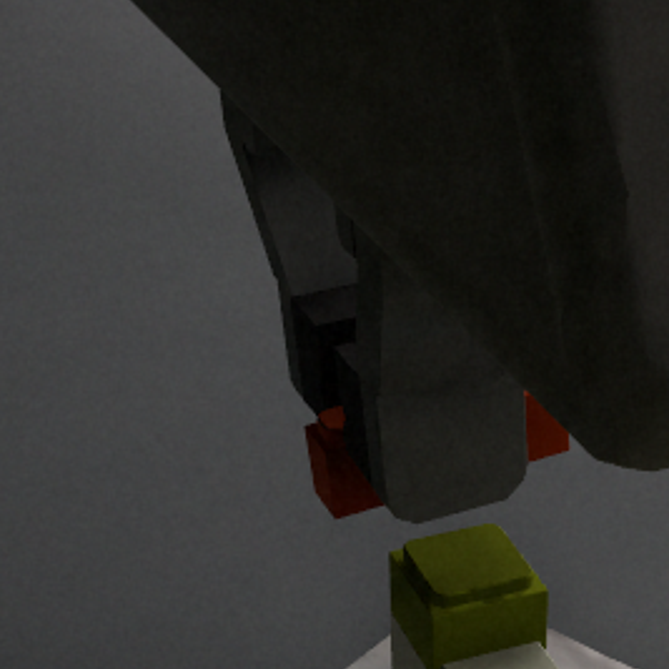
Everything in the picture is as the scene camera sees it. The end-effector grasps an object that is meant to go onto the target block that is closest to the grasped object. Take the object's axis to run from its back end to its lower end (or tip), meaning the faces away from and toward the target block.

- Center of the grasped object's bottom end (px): (443, 471)
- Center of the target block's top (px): (467, 557)
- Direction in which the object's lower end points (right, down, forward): [0.06, 0.85, 0.52]
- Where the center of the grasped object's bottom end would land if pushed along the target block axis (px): (444, 541)
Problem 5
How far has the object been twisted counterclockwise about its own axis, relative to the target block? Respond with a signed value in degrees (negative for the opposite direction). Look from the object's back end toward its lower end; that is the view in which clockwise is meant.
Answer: 1.2
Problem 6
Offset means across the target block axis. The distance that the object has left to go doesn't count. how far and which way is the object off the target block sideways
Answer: 3.0 mm left
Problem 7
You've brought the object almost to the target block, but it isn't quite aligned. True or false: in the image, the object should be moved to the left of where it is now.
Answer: False
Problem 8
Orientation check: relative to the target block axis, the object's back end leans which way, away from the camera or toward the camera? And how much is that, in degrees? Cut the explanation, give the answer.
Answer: Away, 1.3°
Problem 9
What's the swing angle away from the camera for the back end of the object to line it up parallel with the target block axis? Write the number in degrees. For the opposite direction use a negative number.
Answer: -1.3
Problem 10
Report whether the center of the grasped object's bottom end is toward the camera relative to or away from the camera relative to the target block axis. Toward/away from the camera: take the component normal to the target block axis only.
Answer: Away
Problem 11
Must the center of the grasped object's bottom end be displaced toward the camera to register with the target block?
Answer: Yes
